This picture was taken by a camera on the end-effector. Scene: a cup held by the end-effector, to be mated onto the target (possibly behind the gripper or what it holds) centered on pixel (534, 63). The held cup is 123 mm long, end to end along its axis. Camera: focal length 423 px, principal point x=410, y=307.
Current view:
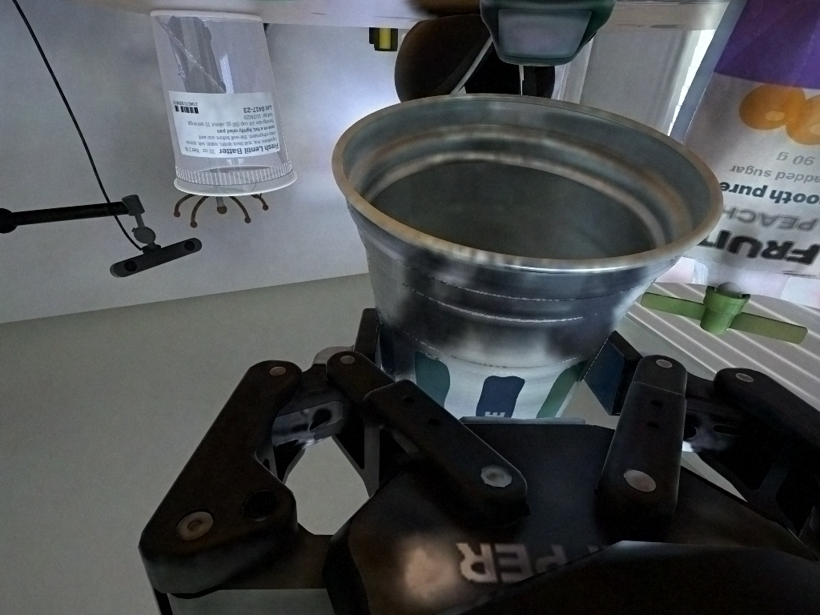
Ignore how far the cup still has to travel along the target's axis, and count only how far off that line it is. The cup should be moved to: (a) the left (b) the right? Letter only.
b
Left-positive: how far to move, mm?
-1 mm
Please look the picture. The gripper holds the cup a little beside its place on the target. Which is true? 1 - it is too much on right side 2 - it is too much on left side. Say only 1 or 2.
2
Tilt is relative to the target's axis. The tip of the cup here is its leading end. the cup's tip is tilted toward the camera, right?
yes
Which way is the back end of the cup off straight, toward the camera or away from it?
Away from the camera, by 12°.
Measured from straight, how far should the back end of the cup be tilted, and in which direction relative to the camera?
12°, toward the camera
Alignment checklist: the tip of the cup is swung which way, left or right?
right
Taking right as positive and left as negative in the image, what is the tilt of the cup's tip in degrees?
3°
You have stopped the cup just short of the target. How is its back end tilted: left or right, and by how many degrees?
Left, 3°
